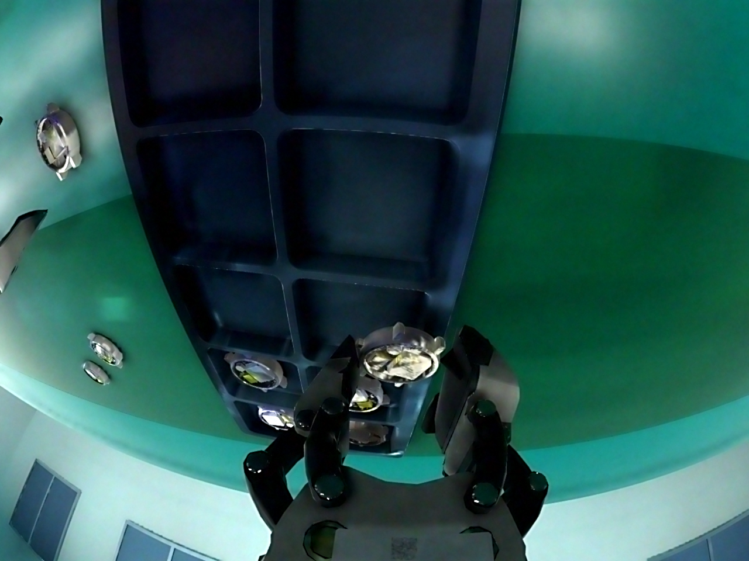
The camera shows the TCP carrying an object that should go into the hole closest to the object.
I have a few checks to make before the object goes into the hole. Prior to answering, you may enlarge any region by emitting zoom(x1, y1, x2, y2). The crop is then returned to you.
zoom(250, 200, 610, 560)
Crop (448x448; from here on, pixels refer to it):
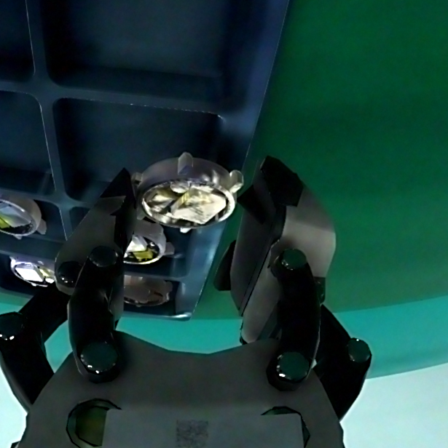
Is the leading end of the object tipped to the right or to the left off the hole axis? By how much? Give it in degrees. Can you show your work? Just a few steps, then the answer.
Leading end at (186, 184)
10 mm back along its center line: (185, 206)
If it were straight, that would be at (185, 205)
The difference has a component of 0.7 px to the right
At about 2.74 px/mm, that's 0.7 / 2.74 = 0.3 mm
Its tail end leans asin(0.3 / 10) = 2° that way, so its leading end points to the left
So: Left, 2°
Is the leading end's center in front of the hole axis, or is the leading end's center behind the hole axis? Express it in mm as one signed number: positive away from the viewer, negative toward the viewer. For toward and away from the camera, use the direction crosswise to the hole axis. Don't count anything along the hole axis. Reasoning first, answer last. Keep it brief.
Leading end at (186, 184), hole at (135, 164)
Gap along the axis ≈ 9.8 mm
Pushed straight in, it lands at (188, 165)
Its miss has a component of 5.2 px toward the viewer
Scale that way ≈ 1.66 px/mm
Offset = 5.2 / 1.66 = 3.1 mm
So: -3.1
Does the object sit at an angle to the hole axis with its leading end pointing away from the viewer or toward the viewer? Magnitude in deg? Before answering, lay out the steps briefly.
Leading end at (186, 184)
10 mm back along its center line: (185, 206)
If it were straight, that would be at (185, 205)
The difference has a component of 1.3 px away from the viewer
At about 1.61 px/mm, that's 1.3 / 1.61 = 0.8 mm
Its tail end leans asin(0.8 / 10) = 5° that way, so its leading end points toward the viewer
So: Toward, 5°
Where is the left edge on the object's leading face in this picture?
(139, 179)
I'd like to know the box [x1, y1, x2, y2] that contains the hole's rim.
[51, 96, 227, 215]
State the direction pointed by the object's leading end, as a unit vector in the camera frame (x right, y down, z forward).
[0.08, -0.70, 0.71]
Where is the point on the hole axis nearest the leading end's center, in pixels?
(132, 182)
